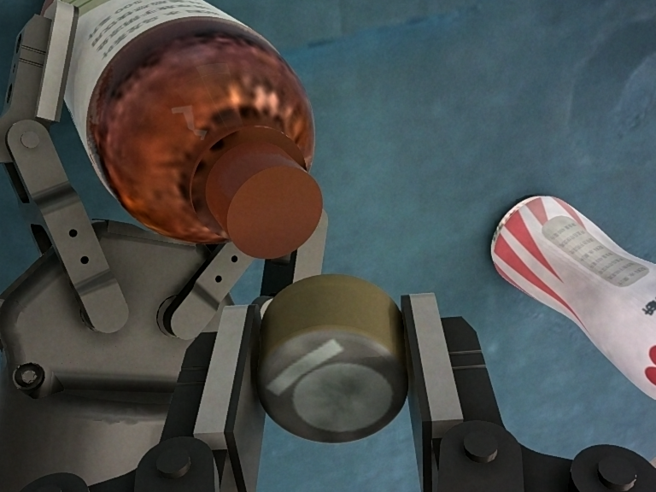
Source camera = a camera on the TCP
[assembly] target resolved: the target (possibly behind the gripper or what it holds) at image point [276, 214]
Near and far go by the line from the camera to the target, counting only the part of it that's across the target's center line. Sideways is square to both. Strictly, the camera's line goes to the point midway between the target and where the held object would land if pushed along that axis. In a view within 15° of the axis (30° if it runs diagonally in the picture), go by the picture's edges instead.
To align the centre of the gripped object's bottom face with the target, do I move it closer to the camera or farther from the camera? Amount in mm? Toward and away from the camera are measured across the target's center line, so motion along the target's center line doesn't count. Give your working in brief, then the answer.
Leading end at (332, 334), target at (276, 214)
Gap along the axis ≈ 34.2 mm
Pushed straight on, it lands at (272, 256)
Its miss has a component of 30.4 px farther from the camera
Scale that way ≈ 3.27 px/mm
Offset = 30.4 / 3.27 = 9.3 mm
Answer: closer, 9.3 mm
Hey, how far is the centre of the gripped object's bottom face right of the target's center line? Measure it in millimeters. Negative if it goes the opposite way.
-7.4
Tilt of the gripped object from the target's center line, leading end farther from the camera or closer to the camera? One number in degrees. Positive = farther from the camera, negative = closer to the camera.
16
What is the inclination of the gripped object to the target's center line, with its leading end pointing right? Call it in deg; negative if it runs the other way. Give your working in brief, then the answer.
Leading end at (332, 334)
10 mm back along its center line: (332, 364)
If it were straight, that would be at (354, 362)
The difference has a component of 18.8 px left
At about 5.0 px/mm, that's 18.8 / 5.0 = 3.8 mm
Its tail end leans asin(3.8 / 10) = 22° that way, so its leading end points right
Answer: 22
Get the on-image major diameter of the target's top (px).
103 px
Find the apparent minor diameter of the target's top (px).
84 px
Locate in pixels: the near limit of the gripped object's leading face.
(297, 280)
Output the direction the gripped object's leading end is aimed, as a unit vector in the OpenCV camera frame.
[0.02, -0.50, 0.86]
